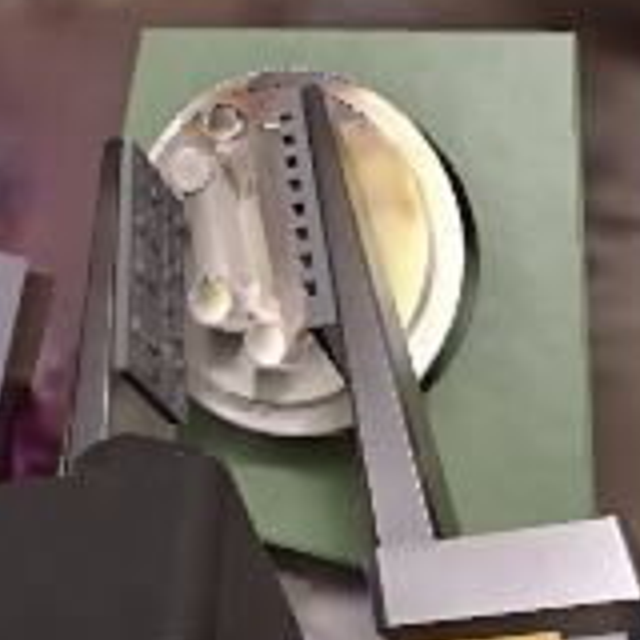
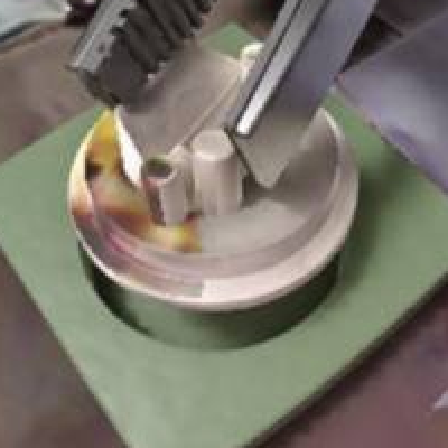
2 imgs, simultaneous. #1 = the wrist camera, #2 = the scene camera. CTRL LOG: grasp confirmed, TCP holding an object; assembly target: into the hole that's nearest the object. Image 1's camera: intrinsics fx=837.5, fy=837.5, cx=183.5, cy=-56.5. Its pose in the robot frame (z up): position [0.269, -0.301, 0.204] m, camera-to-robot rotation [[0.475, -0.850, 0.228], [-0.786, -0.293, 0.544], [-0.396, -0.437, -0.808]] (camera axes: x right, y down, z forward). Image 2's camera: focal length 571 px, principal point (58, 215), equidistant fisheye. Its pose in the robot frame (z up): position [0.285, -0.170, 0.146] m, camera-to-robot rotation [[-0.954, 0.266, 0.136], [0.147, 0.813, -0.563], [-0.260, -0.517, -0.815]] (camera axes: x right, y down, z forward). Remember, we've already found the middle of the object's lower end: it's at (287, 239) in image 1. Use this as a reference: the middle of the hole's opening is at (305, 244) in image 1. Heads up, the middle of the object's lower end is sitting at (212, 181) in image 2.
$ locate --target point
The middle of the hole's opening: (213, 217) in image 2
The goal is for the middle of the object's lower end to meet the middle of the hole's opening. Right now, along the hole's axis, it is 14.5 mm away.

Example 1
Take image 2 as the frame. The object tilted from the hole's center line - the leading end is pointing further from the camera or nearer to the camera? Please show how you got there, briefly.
Leading end at (212, 181)
20 mm back along its center line: (207, 121)
If it were straight, that would be at (208, 126)
The difference has a component of 5.7 px further from the camera
At about 3.71 px/mm, that's 5.7 / 3.71 = 1.5 mm
Its back end leans asin(1.5 / 20) = 4° that way, so its leading end points nearer to the camera
So: nearer
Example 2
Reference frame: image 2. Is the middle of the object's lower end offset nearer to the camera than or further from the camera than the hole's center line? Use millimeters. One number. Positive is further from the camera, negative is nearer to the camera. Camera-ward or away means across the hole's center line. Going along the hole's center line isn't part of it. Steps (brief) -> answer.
Image 2: leading end at (212, 181), hole at (213, 217)
Image 1: leading end at (287, 239), hole at (305, 244)
Let g be the gap along the axis, d the offset away from image 2's camera, and s the offset to the right in image 2
s ≈ 0.5 mm
In image 2 it looks 8.2 mm out along the axis: 0.52 g + 0.86 d = 8.2
In image 1 it looks 3.7 mm out along the axis: 0.3 g - 0.92 d + 0.26 s = 3.7
Solving: g = 14.4 mm, d = 0.8 mm
So: 0.8
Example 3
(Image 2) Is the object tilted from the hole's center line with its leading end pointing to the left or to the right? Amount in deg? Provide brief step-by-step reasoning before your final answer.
Leading end at (212, 181)
20 mm back along its center line: (207, 121)
If it were straight, that would be at (208, 126)
The difference has a component of 1.2 px to the left
At about 4.82 px/mm, that's 1.2 / 4.82 = 0.2 mm
Its back end leans asin(0.2 / 20) = 1° that way, so its leading end points to the right
So: right, 1°
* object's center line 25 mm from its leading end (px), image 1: (253, 223)
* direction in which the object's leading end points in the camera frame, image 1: [0.34, 0.41, 0.85]
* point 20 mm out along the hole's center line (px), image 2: (209, 171)
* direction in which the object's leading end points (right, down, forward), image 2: [0.26, 0.58, 0.77]
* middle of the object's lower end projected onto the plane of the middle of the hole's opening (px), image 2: (214, 213)
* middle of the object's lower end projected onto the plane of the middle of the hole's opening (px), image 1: (307, 249)
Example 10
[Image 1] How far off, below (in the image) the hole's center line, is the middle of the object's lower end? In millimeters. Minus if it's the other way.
0.8
